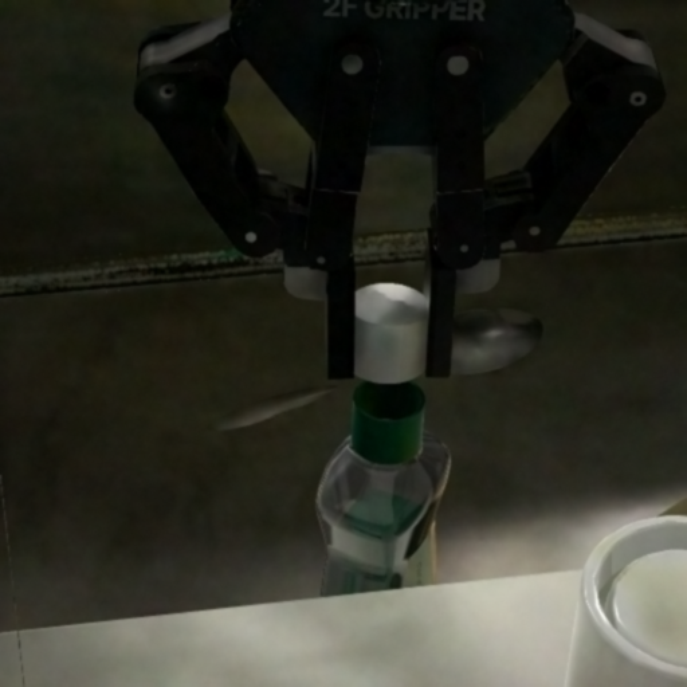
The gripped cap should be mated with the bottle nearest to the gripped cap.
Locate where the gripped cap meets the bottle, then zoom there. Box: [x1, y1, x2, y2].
[290, 290, 460, 460]
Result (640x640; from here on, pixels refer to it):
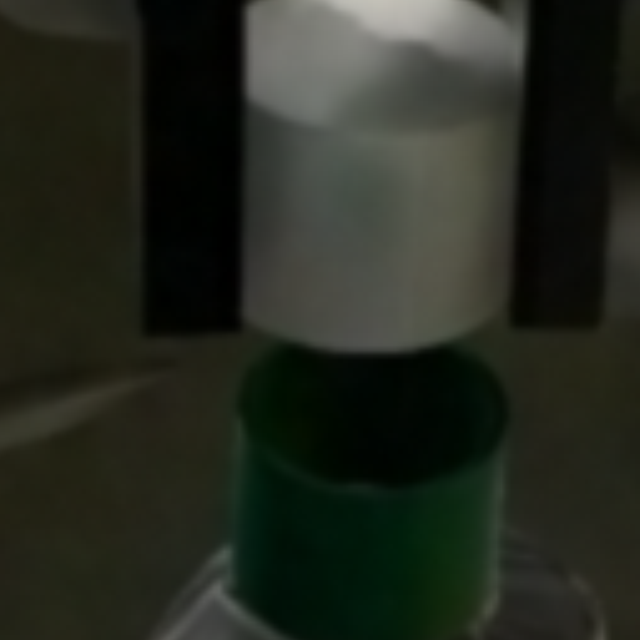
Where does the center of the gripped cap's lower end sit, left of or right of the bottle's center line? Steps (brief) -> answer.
Leading end at (360, 266), bottle at (372, 407)
Gap along the axis ≈ 12.2 mm
Pushed straight on, it lands at (353, 390)
Its miss has a component of 20.2 px left
Scale that way ≈ 13.36 px/mm
Offset = 20.2 / 13.36 = 1.5 mm
So: Left
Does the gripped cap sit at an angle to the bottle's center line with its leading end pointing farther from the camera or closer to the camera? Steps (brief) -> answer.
Leading end at (360, 266)
10 mm back along its center line: (366, 153)
If it were straight, that would be at (366, 162)
The difference has a component of 9.4 px farther from the camera
At about 8.66 px/mm, that's 9.4 / 8.66 = 1.1 mm
Its tail end leans asin(1.1 / 10) = 6° that way, so its leading end points closer to the camera
So: Closer
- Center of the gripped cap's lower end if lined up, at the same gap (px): (379, 283)
